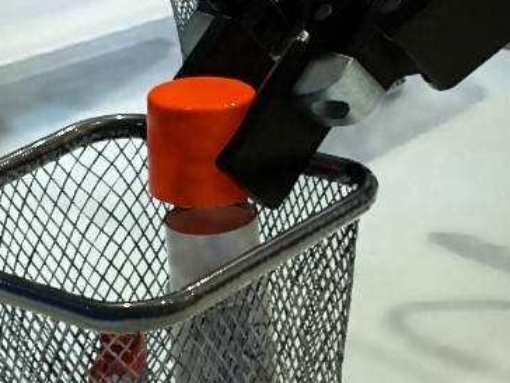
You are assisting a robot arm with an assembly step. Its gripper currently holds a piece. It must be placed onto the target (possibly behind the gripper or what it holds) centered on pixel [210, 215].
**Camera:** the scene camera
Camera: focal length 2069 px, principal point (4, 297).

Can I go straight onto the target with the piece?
No. Tilt the piece's upper end 3.8° to the left and 2.2° toward the viewer, pivoting on its bottom. Move the piece 1 mm to the right and 1 mm toward the viewer. Then push it straight on.
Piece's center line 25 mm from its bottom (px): (201, 92)
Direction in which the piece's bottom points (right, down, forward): [0.05, 0.92, 0.40]
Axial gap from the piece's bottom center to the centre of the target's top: 7 mm
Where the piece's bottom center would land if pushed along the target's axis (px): (204, 214)
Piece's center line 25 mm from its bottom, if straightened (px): (194, 94)
